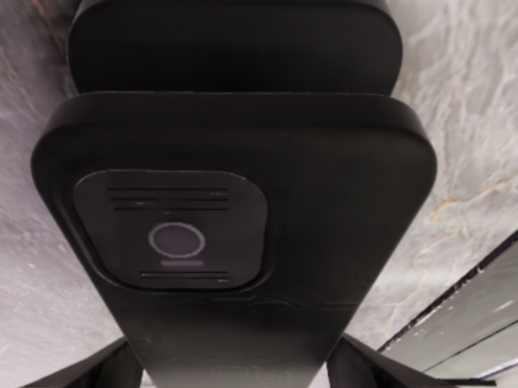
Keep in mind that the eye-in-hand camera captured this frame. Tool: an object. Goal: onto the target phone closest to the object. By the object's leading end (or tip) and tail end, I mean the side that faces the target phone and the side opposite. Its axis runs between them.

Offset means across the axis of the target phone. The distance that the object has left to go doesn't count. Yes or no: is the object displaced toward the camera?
No
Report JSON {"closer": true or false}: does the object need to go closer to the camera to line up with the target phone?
{"closer": true}
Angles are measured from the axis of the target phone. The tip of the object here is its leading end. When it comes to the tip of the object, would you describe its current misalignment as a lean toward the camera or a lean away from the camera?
Away
